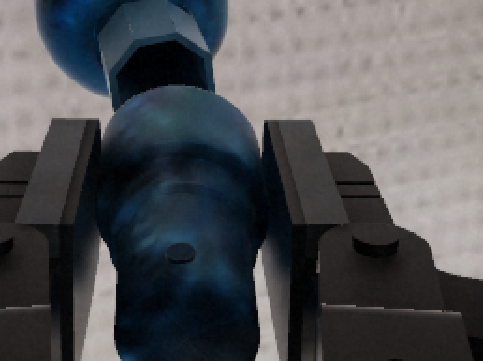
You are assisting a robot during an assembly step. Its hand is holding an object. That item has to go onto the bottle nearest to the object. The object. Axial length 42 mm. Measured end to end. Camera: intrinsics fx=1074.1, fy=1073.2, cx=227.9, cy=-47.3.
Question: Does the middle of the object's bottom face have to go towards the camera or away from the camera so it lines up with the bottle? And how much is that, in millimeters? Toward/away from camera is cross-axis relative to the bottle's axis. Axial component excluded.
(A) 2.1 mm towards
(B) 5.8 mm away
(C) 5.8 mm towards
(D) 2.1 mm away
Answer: A
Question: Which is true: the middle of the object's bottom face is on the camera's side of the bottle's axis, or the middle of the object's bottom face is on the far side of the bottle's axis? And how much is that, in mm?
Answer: 2.1 mm to the far side
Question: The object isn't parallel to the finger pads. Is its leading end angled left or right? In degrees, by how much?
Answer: 0 degrees
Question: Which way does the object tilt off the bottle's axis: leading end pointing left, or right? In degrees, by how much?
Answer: 11 degrees right
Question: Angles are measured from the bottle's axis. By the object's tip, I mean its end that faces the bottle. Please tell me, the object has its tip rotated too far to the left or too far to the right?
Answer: Too far to the right.
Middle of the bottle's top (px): (162, 84)
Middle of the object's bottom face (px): (180, 152)
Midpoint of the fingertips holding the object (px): (182, 200)
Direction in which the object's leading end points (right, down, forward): [-0.03, -0.35, 0.94]
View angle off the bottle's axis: 28 degrees
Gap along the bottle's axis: 19.1 mm
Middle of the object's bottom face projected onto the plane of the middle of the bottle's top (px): (160, 96)
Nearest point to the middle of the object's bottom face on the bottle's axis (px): (183, 139)
